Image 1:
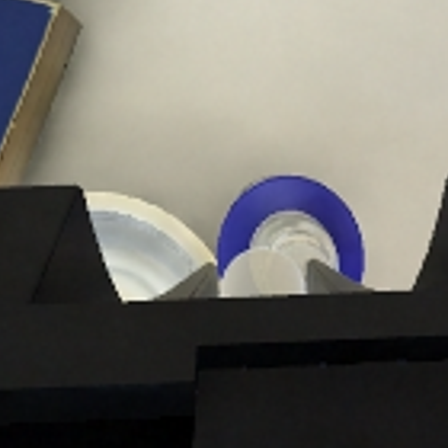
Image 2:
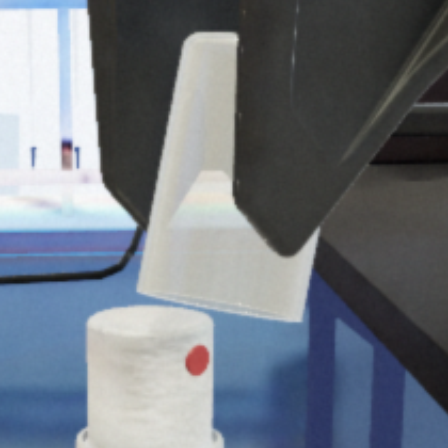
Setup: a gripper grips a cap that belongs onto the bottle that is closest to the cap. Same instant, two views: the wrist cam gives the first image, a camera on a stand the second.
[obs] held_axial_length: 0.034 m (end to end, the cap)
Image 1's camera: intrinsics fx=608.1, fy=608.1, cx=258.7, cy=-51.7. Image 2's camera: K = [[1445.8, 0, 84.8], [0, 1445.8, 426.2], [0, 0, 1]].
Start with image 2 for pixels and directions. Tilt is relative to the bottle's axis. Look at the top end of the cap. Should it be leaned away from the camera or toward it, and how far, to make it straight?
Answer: Toward the camera, 8.8 degrees
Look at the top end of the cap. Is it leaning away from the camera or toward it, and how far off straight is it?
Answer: Away from the camera, 8.8 degrees
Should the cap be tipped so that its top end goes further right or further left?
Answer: left
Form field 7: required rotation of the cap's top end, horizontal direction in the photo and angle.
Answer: Left, 10.5°
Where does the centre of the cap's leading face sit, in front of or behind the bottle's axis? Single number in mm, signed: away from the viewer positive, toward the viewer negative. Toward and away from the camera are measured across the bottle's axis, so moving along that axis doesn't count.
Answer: -6
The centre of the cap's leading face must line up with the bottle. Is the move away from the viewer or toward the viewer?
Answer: Away
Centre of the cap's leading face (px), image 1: (262,292)
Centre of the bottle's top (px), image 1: (301,277)
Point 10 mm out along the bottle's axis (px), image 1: (305,284)
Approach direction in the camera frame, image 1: [-0.02, 0.35, 0.94]
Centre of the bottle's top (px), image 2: (150,317)
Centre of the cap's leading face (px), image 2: (218,306)
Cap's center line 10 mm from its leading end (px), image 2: (232,231)
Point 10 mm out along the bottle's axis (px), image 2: (149,244)
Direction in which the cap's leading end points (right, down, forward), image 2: [-0.17, 0.97, 0.15]
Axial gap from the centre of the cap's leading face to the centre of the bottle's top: 3 mm
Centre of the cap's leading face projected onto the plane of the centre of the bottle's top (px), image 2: (218,326)
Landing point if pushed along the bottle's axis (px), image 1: (262,290)
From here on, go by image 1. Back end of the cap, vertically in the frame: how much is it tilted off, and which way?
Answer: 13.6°, down
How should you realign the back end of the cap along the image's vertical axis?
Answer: Tilt it up
